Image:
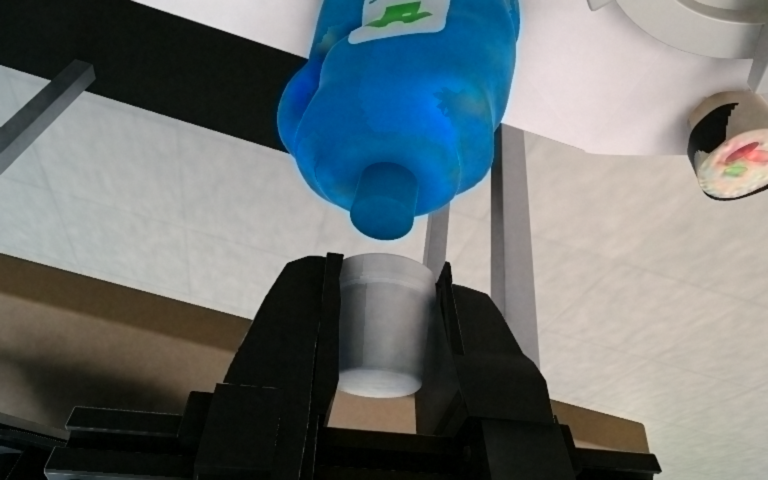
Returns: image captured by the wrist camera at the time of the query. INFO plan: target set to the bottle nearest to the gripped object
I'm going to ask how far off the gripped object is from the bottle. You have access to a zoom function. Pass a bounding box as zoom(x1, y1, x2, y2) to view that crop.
zoom(200, 130, 520, 450)
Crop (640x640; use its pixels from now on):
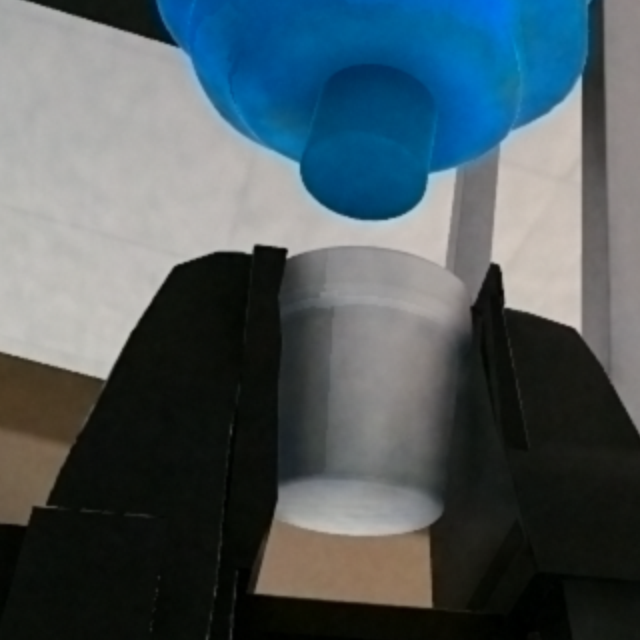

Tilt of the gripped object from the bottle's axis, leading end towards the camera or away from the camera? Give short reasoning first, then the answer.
If it were straight, the gripped object would be seen about 55° from end-on
It's seen about 61° from end-on
Its rear end leans 61 - 55 = 6° away from the camera, so its leading end points towards the camera
=> towards

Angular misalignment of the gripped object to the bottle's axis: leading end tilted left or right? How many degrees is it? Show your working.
Leading end at (364, 301)
20 mm back along its center line: (353, 471)
If it were straight, that would be at (334, 460)
The difference has a component of 20.2 px right
At about 9.79 px/mm, that's 20.2 / 9.79 = 2.1 mm
Its rear end leans asin(2.1 / 20) = 6° that way, so its leading end points left
=> 6° left

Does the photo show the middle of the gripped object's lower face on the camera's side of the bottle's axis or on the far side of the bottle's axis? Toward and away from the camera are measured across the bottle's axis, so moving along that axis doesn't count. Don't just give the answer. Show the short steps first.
Leading end at (364, 301), bottle at (362, 180)
Gap along the axis ≈ 13.4 mm
Pushed straight on, it lands at (380, 214)
Its miss has a component of 29.9 px away from the camera
Scale that way ≈ 5.46 px/mm
Offset = 29.9 / 5.46 = 5.5 mm
=> far side
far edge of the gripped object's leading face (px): (352, 349)
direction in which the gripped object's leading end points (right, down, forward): [0.05, -0.83, 0.56]
